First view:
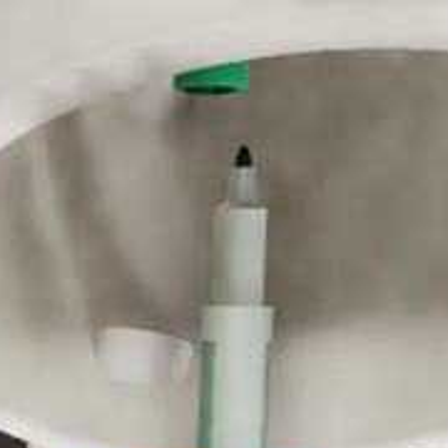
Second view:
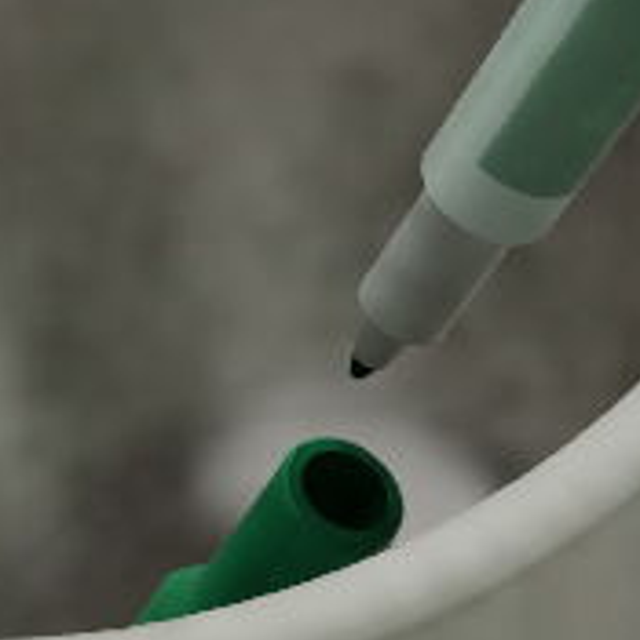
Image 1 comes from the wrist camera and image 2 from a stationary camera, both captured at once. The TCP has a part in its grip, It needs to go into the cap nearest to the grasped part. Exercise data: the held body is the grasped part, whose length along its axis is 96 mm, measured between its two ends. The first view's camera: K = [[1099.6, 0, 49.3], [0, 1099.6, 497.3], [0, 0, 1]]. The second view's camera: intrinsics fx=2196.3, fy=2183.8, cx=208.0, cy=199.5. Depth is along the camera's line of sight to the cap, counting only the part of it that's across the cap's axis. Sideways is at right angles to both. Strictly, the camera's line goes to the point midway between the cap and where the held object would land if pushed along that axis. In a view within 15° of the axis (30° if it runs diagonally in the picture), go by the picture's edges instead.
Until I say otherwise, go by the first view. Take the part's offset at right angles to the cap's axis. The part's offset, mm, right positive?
5.1 mm
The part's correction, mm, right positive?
-5.1 mm
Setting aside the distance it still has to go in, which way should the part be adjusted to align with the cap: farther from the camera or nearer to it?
Farther
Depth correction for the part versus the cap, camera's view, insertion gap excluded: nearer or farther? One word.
farther
